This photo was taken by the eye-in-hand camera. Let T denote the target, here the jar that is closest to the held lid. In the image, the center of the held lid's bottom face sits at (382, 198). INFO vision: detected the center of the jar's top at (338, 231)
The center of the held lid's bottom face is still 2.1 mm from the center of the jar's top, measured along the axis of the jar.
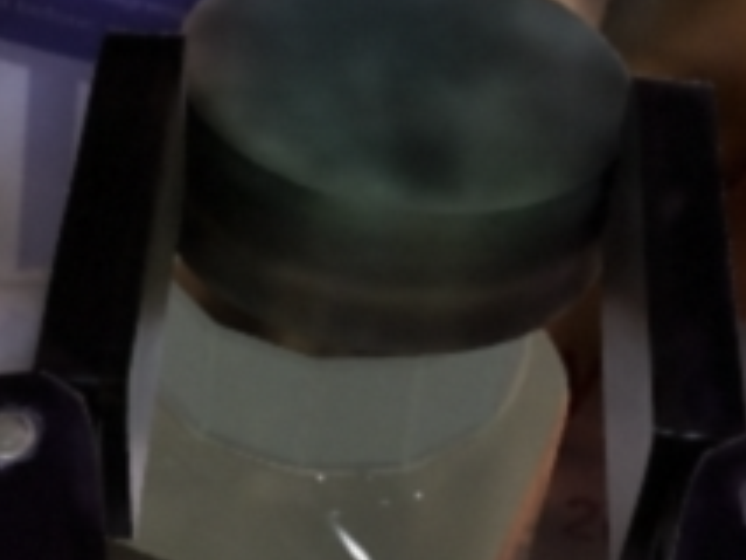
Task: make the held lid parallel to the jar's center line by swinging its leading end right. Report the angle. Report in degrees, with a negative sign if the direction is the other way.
+1
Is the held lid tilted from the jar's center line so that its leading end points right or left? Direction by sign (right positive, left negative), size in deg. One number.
-1
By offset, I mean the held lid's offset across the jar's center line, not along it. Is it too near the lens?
No
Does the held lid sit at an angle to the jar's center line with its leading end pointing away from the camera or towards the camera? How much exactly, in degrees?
0 deg
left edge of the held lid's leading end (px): (153, 162)
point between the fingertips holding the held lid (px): (399, 124)
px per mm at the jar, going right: 10.4
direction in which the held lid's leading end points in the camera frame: [-0.13, 0.88, 0.45]
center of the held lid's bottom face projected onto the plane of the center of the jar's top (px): (380, 215)
